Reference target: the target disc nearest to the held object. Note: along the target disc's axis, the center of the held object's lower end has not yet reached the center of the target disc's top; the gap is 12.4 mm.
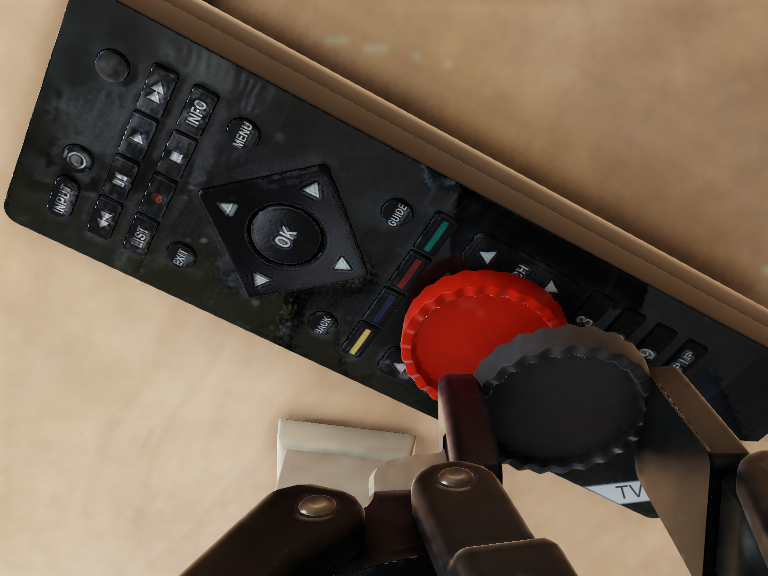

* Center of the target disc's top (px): (484, 354)
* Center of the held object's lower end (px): (556, 389)
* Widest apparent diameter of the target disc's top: 170 px
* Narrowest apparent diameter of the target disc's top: 126 px
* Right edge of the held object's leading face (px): (648, 381)
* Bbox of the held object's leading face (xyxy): [465, 322, 648, 448]
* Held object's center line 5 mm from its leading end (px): (560, 410)
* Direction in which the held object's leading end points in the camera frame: [-0.02, -0.65, 0.76]
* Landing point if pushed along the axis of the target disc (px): (553, 344)
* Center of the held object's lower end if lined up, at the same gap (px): (482, 399)
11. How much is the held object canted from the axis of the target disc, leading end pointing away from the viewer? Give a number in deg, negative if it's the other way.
-3
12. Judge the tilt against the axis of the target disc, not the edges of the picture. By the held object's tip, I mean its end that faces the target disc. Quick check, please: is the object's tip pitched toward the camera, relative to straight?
Yes
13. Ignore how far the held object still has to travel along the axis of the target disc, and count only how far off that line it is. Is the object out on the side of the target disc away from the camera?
No
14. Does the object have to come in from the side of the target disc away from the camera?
No
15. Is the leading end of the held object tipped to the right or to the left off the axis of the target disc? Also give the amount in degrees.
7 degrees left
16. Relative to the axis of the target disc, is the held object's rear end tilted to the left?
No
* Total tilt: 8 degrees
